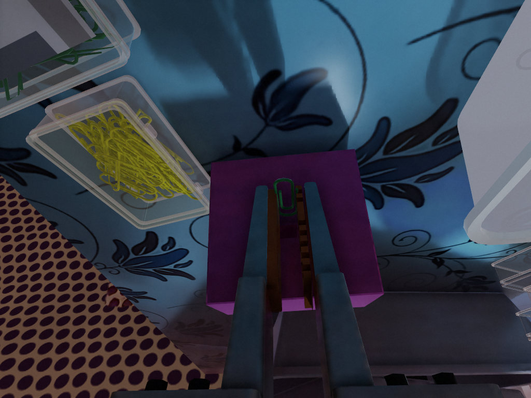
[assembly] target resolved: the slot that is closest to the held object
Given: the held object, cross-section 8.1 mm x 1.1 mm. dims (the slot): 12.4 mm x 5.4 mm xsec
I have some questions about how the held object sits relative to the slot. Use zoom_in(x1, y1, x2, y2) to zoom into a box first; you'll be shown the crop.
zoom_in(260, 150, 360, 250)
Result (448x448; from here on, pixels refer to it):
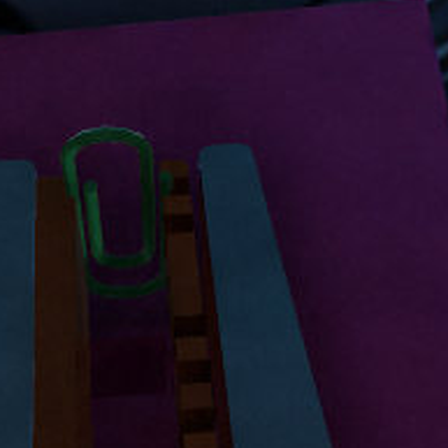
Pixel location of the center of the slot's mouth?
x=103, y=368
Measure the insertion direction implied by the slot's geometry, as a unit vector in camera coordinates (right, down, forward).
[0.10, 0.43, 0.90]
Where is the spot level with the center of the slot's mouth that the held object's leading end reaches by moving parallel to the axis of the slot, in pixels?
x=127, y=300
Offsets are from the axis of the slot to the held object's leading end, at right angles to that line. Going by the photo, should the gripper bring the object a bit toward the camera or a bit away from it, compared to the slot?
A bit toward the camera, 6 mm.
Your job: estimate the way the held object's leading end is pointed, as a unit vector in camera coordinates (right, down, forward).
[0.09, 0.44, 0.89]
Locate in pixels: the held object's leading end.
x=126, y=294
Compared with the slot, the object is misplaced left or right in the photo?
Right
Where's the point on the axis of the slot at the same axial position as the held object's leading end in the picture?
x=102, y=363
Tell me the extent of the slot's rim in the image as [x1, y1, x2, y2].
[31, 334, 177, 403]
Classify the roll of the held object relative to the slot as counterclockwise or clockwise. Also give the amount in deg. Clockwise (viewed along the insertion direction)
Clockwise, 2 degrees
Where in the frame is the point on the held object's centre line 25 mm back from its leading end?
x=116, y=159
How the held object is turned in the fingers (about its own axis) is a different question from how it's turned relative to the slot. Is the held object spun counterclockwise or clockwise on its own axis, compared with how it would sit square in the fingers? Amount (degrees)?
Clockwise, 1 degree
